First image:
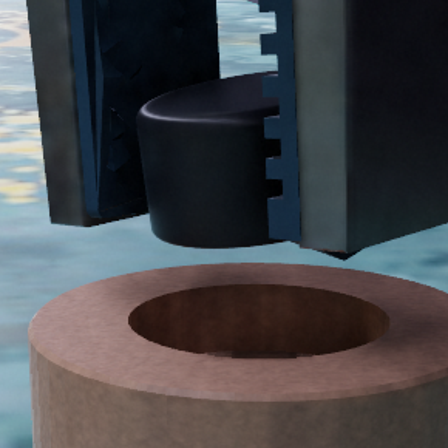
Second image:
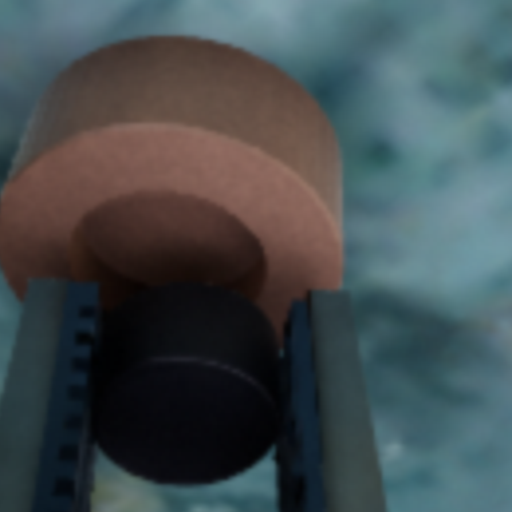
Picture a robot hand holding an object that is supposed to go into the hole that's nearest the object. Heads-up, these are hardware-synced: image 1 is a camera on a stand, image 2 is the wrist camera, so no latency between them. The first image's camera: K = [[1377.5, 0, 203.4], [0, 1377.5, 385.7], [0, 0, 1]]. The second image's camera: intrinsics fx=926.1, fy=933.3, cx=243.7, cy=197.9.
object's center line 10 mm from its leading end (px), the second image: (186, 404)
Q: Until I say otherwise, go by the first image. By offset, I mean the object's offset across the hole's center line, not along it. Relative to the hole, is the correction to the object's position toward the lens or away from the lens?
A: Toward the lens
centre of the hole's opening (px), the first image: (258, 318)
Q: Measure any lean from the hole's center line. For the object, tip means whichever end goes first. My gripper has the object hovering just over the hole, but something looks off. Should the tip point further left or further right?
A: Further left.
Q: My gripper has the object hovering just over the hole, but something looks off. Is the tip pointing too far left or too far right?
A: Too far right.
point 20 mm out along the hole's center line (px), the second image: (148, 378)
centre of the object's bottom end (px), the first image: (264, 213)
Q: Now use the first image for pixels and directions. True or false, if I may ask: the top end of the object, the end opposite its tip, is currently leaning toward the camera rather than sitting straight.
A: True
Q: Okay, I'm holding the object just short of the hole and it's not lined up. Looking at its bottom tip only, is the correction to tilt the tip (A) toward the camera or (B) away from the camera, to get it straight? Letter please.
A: A
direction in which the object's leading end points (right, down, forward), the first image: [0.15, 0.92, 0.37]
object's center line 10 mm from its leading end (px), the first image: (251, 127)
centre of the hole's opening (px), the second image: (167, 265)
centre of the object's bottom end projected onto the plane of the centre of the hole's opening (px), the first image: (262, 299)
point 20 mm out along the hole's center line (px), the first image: (261, 137)
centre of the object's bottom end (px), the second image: (187, 351)
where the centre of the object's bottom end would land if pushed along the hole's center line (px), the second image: (195, 296)
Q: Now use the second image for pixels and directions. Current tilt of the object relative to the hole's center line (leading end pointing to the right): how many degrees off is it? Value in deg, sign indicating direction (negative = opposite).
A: -4.2
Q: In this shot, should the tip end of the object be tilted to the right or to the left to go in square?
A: It should be tilted to the right.
